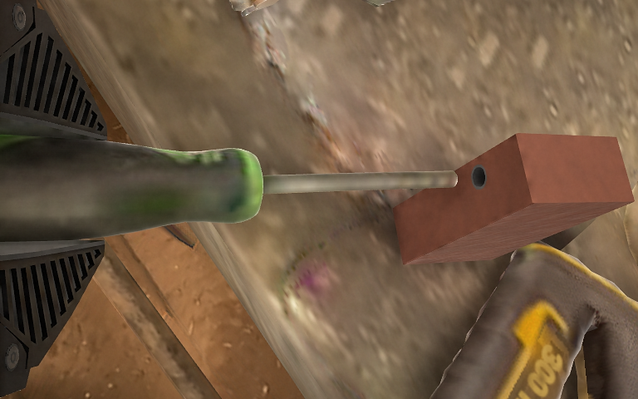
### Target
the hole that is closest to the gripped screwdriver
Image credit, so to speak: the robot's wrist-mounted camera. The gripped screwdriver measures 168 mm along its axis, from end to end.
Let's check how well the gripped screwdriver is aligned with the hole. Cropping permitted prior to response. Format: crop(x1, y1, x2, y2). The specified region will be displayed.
crop(370, 100, 510, 240)
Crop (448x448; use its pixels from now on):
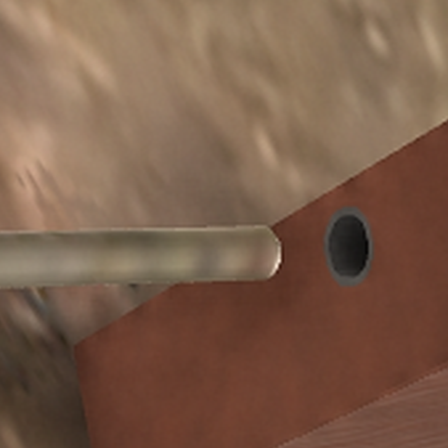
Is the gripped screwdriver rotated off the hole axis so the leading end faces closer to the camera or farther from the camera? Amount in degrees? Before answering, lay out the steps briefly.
If it were straight, the gripped screwdriver would be seen about 53° from end-on
It's seen about 57° from end-on
Its rear end leans 57 - 53 = 4° farther from the camera, so its leading end points closer to the camera
Final answer: Closer, 4°
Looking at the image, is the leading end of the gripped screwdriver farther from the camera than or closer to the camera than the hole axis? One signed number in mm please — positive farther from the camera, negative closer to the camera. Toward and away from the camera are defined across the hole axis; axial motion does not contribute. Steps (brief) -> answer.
Leading end at (270, 253), hole at (348, 246)
Gap along the axis ≈ 5.3 mm
Pushed straight in, it lands at (310, 253)
Its miss has a component of 37.4 px farther from the camera
Scale that way ≈ 6.11 px/mm
Offset = 37.4 / 6.11 = 6.1 mm
Final answer: 6.1
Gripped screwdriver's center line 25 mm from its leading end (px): (57, 253)
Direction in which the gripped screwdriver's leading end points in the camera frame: [0.92, -0.01, 0.39]
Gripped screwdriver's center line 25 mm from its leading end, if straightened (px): (67, 252)
